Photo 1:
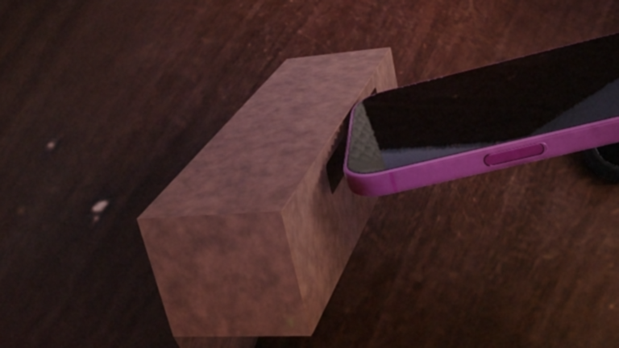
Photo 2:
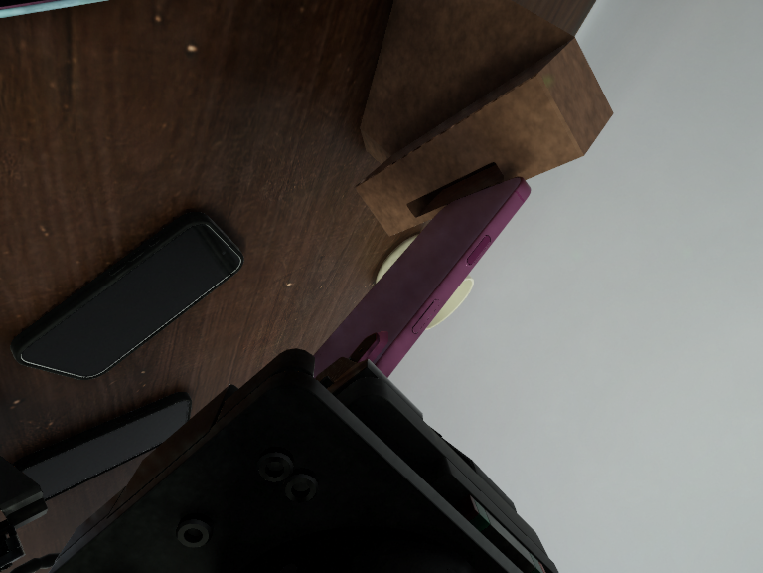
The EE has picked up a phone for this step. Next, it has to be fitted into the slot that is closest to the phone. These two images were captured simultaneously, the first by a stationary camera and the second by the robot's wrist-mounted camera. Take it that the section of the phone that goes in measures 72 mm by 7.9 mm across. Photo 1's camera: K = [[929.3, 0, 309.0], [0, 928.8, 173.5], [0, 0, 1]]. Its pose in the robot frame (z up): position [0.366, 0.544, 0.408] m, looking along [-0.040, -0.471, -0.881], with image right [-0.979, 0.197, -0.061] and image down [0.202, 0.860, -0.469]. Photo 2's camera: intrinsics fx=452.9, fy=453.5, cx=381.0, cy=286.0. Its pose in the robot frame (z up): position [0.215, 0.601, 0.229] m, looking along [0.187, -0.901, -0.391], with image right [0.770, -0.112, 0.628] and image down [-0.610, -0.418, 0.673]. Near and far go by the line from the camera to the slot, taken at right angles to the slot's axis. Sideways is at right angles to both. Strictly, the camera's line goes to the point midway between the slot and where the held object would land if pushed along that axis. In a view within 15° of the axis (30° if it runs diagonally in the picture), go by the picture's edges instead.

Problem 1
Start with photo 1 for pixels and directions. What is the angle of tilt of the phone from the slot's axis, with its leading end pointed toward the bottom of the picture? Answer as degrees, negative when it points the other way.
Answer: +9

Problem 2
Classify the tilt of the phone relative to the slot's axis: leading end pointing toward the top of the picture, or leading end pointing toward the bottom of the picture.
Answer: Down

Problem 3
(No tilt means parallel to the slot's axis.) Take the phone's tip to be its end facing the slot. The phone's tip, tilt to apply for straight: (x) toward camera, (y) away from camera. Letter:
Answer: y

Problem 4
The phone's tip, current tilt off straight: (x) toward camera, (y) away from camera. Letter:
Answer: x

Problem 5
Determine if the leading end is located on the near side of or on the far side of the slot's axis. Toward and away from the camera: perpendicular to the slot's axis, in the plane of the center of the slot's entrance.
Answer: Near side

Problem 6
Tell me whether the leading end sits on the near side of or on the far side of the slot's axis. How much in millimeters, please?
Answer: 28.2 mm to the near side

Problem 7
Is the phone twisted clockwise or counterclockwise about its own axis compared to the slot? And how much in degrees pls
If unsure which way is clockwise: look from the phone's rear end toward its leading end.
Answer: 2° counterclockwise

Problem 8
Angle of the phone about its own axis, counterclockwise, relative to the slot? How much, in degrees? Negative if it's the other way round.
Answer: +2
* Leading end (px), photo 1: [349, 146]
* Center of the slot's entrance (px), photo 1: [355, 136]
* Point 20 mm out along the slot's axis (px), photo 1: [408, 131]
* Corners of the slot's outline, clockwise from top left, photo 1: [375, 86], [380, 112], [331, 195], [325, 165]
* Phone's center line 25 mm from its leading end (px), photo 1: [421, 129]
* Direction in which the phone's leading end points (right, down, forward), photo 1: [-0.95, 0.22, 0.21]
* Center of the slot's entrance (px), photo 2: [450, 192]
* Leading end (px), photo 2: [487, 193]
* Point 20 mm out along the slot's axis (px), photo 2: [433, 210]
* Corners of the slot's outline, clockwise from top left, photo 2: [405, 204], [494, 161], [505, 178], [415, 218]
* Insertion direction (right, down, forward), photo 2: [0.57, -0.62, 0.54]
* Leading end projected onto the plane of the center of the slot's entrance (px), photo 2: [492, 188]
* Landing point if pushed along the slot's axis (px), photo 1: [332, 147]

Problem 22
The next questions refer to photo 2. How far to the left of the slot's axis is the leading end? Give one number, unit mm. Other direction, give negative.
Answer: -16.2

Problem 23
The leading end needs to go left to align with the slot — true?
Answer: Yes
